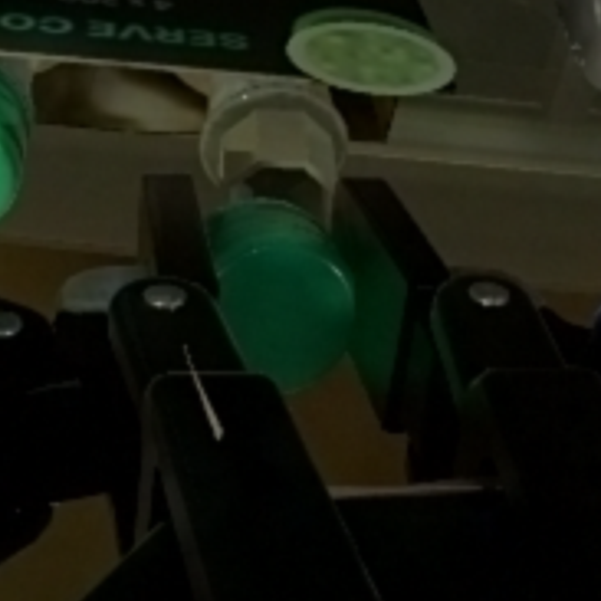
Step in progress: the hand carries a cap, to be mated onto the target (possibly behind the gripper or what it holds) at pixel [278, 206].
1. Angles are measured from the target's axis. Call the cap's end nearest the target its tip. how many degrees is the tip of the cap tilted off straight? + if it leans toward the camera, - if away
-21°
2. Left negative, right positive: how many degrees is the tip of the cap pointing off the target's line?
-9°
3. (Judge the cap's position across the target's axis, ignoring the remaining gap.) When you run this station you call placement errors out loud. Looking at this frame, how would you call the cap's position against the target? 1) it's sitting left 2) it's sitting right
1
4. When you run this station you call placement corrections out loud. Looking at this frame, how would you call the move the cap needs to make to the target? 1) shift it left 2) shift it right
2
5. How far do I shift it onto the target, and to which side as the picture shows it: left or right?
4 mm to the right
